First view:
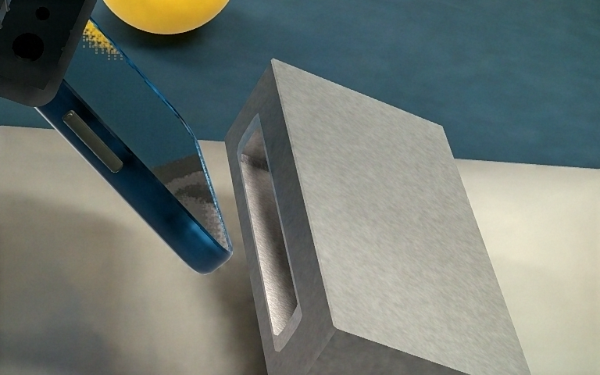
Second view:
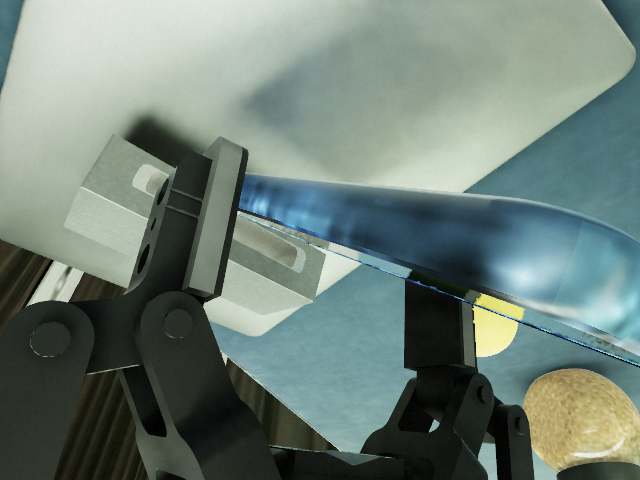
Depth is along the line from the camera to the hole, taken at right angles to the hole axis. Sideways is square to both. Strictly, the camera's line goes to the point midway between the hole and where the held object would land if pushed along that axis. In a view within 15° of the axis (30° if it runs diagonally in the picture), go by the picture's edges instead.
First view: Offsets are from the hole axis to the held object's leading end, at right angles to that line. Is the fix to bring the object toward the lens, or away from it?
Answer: Toward the lens, 4.3 mm.
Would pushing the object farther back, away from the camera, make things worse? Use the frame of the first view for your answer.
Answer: Yes
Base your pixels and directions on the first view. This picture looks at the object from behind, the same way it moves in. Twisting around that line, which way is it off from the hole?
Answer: Counterclockwise.
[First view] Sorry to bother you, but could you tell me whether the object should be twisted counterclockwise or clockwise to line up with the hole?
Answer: Clockwise
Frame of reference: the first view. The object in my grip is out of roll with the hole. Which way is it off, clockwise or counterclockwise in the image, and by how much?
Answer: Counterclockwise, by 8°.
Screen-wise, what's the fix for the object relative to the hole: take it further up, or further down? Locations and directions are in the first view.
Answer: Take it further up on the screen.
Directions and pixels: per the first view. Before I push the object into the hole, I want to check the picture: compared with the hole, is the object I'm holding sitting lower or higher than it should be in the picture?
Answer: lower
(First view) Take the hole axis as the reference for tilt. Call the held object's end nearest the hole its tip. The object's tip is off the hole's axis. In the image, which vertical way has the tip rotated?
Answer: Down
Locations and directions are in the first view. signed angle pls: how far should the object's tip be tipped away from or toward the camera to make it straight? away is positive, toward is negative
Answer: -9°
